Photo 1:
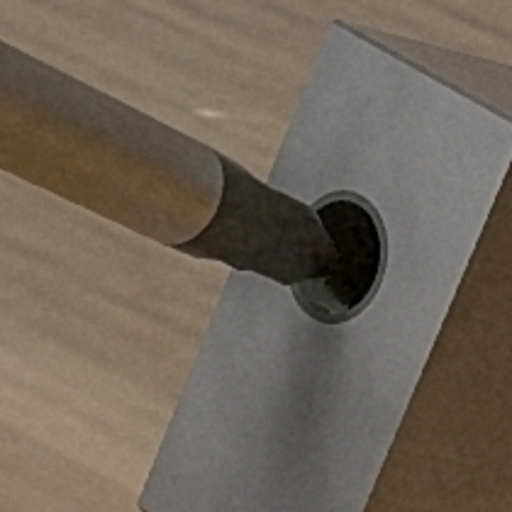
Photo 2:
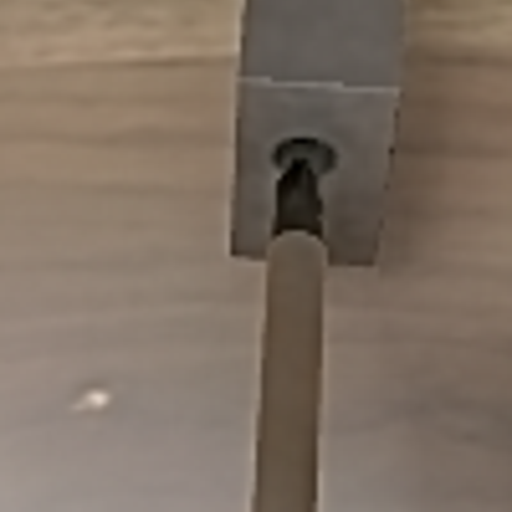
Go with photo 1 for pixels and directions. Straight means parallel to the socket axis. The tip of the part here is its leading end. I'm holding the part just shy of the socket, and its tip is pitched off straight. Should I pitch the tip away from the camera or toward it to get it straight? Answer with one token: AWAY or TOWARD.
TOWARD
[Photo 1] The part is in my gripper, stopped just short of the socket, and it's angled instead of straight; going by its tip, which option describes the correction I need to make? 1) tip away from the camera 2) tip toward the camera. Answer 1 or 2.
2
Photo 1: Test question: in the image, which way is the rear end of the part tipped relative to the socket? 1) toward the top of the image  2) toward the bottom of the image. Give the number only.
1
